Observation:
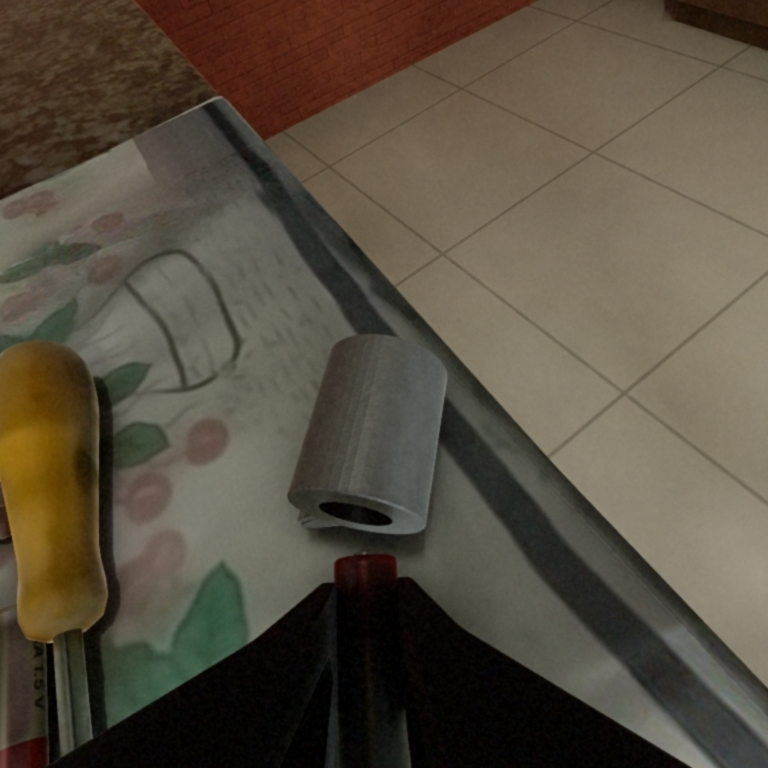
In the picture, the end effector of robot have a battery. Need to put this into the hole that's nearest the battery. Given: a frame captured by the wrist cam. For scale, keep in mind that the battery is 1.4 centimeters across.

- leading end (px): [364, 552]
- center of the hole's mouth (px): [355, 514]
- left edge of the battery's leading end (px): [334, 554]
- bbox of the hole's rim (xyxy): [318, 502, 392, 525]
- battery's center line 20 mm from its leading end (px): [370, 655]
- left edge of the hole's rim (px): [318, 506]
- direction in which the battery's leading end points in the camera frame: [-0.07, -0.89, 0.46]
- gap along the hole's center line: 8.3 mm
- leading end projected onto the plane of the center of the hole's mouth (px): [372, 515]

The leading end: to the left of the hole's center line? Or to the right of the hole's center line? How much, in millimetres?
4.0 mm right
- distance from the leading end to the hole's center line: 4.6 mm
